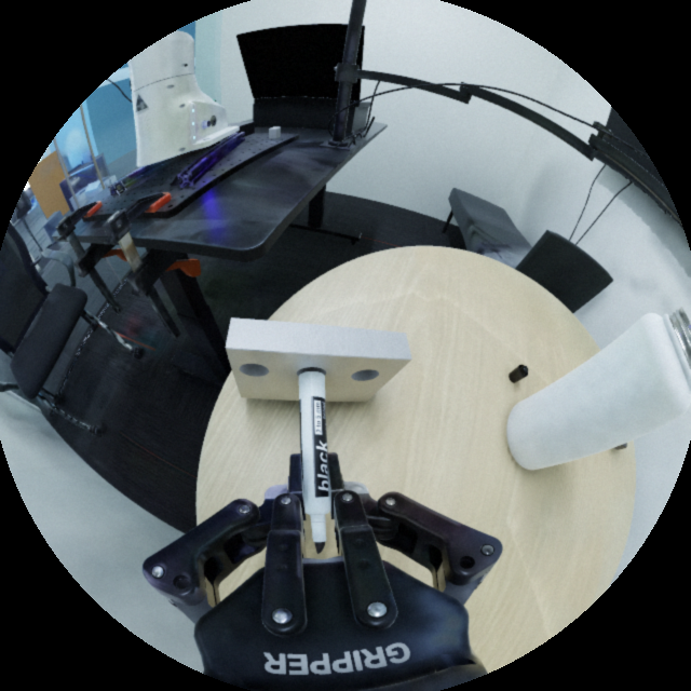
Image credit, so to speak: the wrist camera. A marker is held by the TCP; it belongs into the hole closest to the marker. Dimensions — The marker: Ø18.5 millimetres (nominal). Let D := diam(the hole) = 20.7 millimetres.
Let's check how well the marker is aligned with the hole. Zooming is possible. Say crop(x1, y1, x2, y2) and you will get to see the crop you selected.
crop(230, 320, 380, 470)
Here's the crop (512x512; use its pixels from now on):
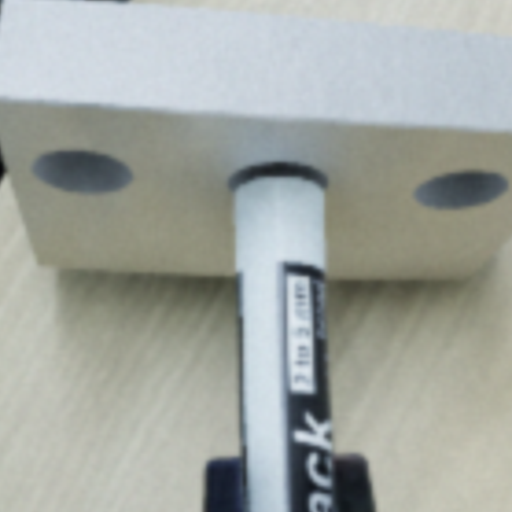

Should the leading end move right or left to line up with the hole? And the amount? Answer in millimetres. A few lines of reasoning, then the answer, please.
Leading end at (279, 194), hole at (278, 184)
Gap along the axis ≈ 1.0 mm
Pushed straight in, it lands at (279, 189)
Its miss has a component of 1.0 px right
Scale that way ≈ 4.86 px/mm
Offset = 1.0 / 4.86 = 0.2 mm
So: 0.2 mm left

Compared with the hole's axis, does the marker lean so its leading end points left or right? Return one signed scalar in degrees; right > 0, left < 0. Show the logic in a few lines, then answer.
Leading end at (279, 194)
50 mm back along its center line: (286, 437)
If it were straight, that would be at (289, 437)
The difference has a component of 3.1 px left
At about 5.37 px/mm, that's 3.1 / 5.37 = 0.6 mm
Its back end leans asin(0.6 / 50) = 1° that way, so its leading end points right
So: 1

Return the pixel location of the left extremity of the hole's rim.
(227, 185)

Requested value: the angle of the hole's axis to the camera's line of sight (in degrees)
66
